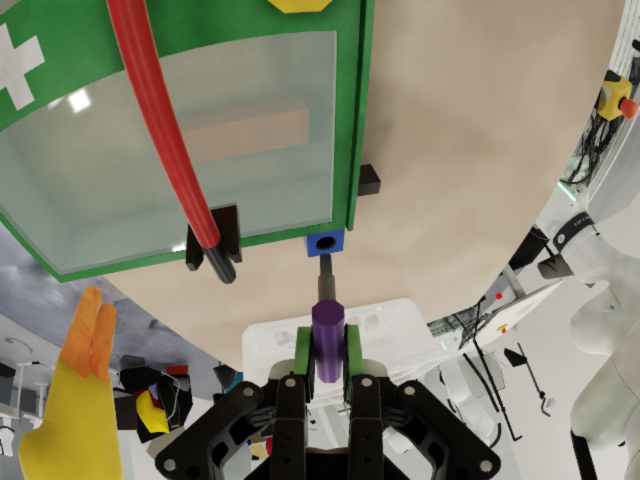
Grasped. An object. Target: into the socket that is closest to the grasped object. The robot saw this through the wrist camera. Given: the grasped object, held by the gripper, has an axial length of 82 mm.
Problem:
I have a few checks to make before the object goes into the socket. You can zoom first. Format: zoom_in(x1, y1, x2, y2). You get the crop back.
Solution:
zoom_in(280, 200, 380, 300)
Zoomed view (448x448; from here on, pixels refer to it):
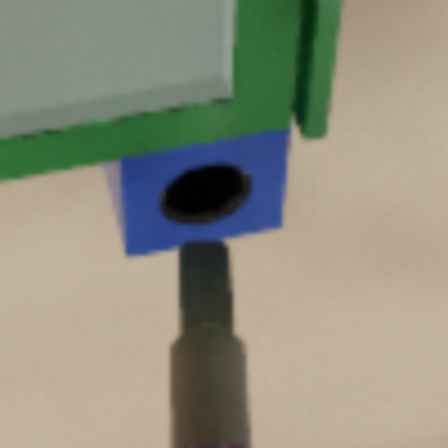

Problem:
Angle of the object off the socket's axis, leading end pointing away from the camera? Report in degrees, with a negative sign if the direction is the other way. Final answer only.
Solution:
14.5

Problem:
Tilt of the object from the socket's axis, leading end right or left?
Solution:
Right

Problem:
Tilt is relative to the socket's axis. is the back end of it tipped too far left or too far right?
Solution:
left
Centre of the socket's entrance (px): x=205, y=195
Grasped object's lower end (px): x=204, y=254
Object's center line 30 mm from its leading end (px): x=209, y=395
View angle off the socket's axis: 54.0 deg
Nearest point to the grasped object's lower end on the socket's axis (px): x=222, y=249
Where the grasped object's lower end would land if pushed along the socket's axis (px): x=187, y=199
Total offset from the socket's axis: 3.1 mm
